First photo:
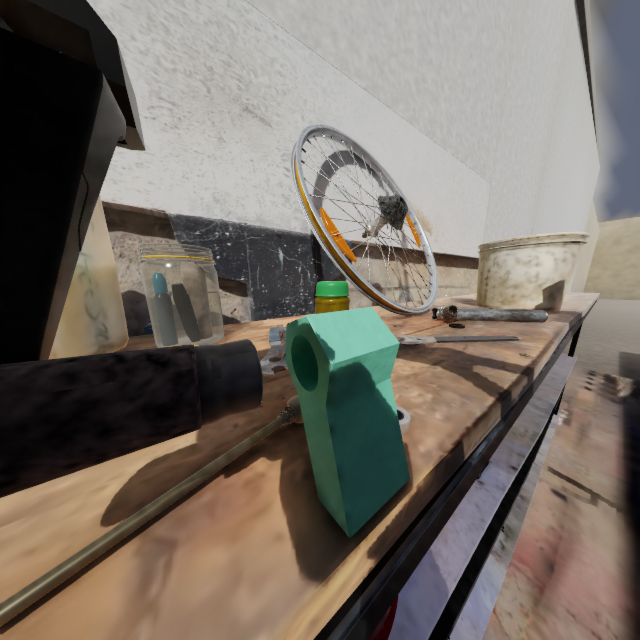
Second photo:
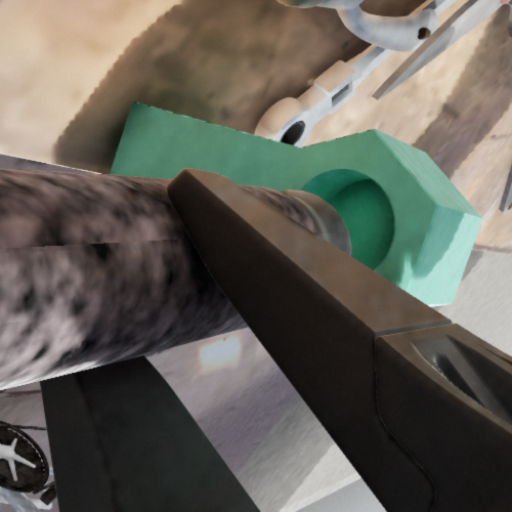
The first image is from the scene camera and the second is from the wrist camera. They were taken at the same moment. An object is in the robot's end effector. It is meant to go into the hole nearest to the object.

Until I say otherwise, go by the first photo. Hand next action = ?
Tilt the object's rear end 2° toward the bottom of the picture and 4° away from the viewer, pivoting on its leading end. Shift the object 1.4 mm toward the bottom of the picture and 6.0 mm away from the viewer. Then guide it straight in.
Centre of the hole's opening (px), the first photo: [303, 362]
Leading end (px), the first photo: [253, 372]
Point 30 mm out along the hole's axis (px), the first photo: [223, 384]
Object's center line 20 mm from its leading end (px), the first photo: [179, 389]
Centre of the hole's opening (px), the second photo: [339, 225]
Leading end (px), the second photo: [296, 250]
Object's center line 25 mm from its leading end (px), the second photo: [234, 255]
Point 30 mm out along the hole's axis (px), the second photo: [275, 213]
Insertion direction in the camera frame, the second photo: [0.48, 0.08, 0.87]
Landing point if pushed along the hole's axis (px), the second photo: [339, 254]
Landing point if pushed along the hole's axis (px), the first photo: [308, 357]
